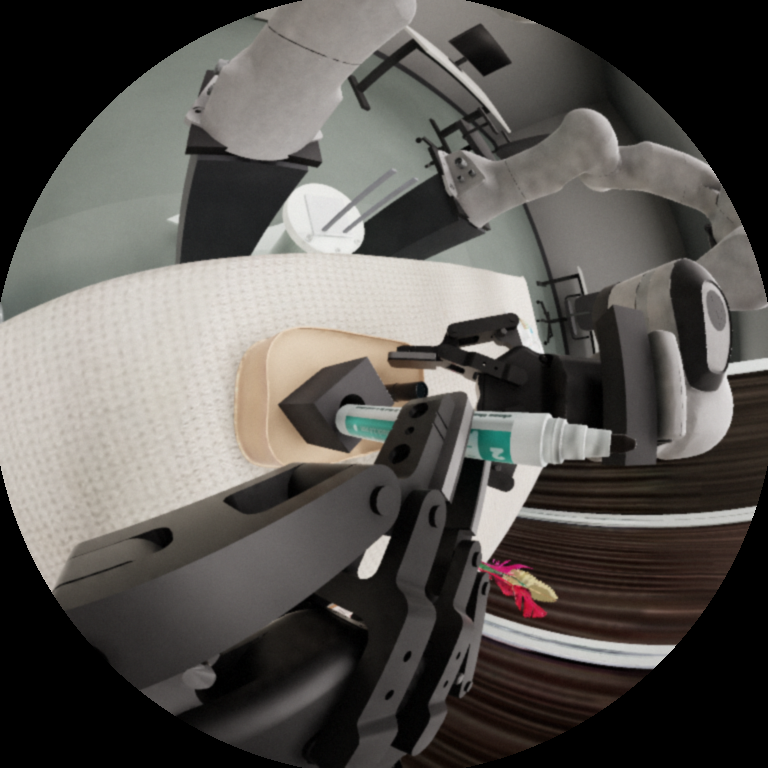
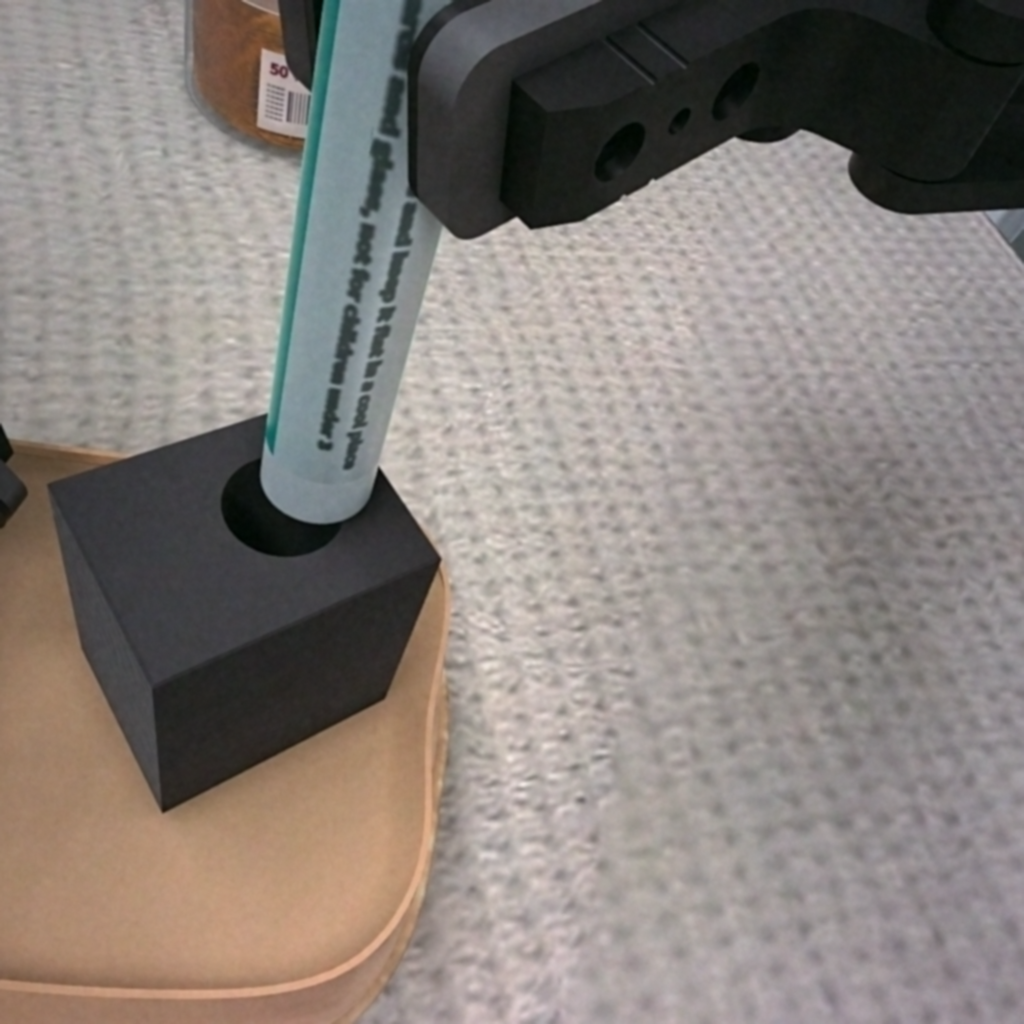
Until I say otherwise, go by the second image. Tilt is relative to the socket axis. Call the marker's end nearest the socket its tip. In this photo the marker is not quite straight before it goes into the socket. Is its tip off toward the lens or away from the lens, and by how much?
Toward the lens, 3°

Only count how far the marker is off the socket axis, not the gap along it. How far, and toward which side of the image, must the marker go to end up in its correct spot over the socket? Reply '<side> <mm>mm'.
left 4.1mm

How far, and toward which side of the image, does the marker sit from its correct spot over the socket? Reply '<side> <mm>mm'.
right 4.1mm

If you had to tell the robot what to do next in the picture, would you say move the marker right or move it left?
I'd say move it left.

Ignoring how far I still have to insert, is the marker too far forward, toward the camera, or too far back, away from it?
It's too far back.

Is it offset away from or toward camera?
Away

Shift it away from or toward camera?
Toward
